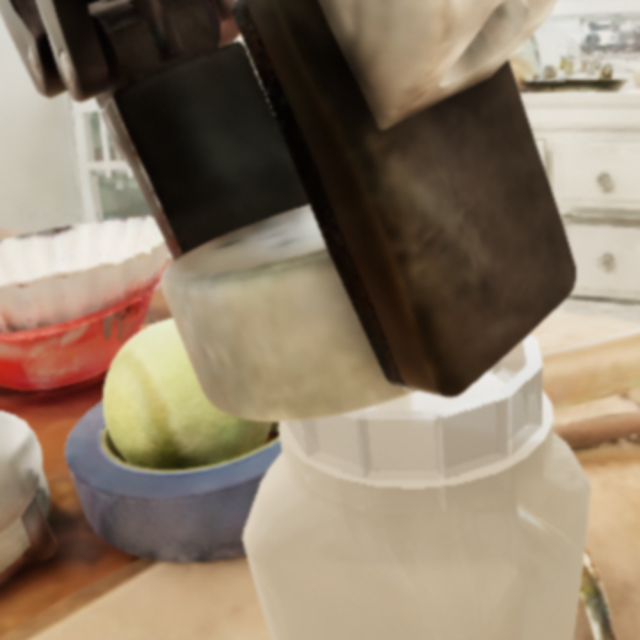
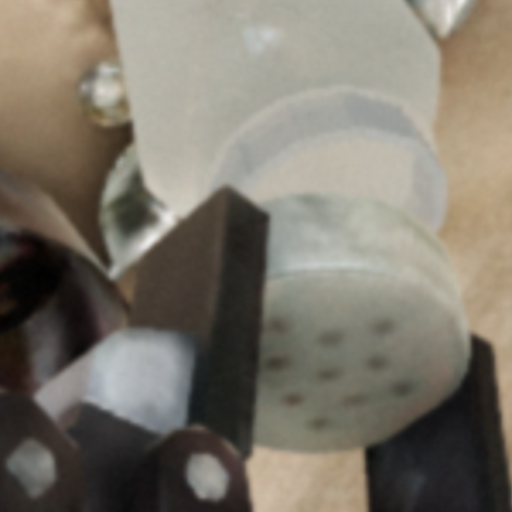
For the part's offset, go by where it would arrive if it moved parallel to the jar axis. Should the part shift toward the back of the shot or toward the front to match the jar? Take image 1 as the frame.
Toward the back

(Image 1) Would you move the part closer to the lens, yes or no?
No

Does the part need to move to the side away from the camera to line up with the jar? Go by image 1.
Yes

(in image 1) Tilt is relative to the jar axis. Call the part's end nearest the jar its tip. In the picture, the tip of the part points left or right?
right

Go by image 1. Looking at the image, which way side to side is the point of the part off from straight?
Right

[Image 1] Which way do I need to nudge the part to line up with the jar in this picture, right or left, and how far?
Right, 5.9 mm

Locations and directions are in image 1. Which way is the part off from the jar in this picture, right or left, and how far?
Left, 5.9 mm

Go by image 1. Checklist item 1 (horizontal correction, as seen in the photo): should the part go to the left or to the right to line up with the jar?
Right

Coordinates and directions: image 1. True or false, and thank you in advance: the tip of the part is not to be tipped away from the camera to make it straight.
False

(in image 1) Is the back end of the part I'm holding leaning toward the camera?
No.
